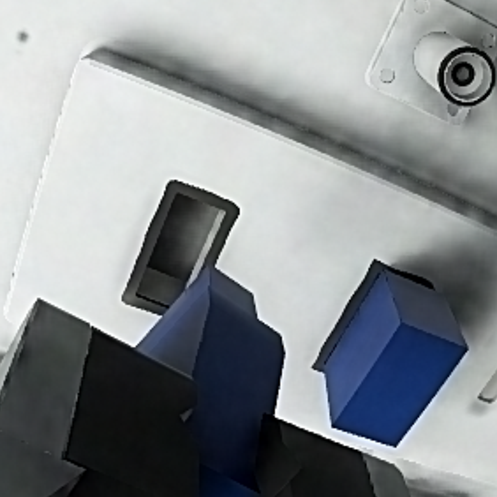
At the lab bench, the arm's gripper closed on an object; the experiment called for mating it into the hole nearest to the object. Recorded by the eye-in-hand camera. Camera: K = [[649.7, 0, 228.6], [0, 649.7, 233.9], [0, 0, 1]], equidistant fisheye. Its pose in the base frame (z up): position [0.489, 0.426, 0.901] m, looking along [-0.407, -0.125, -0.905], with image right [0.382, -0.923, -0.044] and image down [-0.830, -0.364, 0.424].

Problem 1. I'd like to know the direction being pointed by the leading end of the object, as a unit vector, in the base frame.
[-0.05, 0.09, -0.99]
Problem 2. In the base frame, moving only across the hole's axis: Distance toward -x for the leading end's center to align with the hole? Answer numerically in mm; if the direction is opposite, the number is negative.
5.4
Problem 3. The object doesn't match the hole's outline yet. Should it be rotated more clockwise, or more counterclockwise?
It should be rotated more counterclockwise.
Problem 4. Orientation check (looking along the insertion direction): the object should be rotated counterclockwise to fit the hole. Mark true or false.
True
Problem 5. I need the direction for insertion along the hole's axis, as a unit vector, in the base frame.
[0.00, 0.00, -1.00]
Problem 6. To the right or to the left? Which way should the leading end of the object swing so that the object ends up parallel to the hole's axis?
Right
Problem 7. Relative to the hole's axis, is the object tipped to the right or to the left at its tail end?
Right
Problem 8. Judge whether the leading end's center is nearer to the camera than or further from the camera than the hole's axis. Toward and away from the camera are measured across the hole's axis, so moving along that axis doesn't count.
Nearer
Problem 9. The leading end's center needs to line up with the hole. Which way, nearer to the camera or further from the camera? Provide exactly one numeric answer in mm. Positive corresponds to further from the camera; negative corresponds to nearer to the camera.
5.1
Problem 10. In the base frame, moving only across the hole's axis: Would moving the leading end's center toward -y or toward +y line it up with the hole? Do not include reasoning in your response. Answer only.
+y
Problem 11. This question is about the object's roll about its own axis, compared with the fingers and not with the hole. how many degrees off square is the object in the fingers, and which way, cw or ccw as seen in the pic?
7° cw
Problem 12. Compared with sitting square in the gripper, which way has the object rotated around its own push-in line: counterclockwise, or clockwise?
It has rotated clockwise, by 7 degrees.
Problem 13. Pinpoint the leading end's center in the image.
(181, 333)
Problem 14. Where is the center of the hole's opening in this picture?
(178, 255)
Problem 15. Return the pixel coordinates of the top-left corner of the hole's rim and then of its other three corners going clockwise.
(176, 191), (227, 211), (181, 313), (134, 295)
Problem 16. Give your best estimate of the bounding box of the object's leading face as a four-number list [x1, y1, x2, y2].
[114, 263, 253, 395]
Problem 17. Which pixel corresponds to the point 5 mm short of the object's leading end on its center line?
(181, 358)
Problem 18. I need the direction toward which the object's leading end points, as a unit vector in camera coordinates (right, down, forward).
[-0.06, -0.41, 0.91]
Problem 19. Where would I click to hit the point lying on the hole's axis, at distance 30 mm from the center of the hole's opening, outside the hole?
(151, 367)
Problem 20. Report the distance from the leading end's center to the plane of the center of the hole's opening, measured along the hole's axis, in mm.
28.9 mm
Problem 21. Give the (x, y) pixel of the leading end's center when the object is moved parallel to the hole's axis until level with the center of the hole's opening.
(201, 231)
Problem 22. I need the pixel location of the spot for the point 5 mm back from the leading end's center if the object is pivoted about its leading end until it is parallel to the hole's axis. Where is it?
(177, 358)
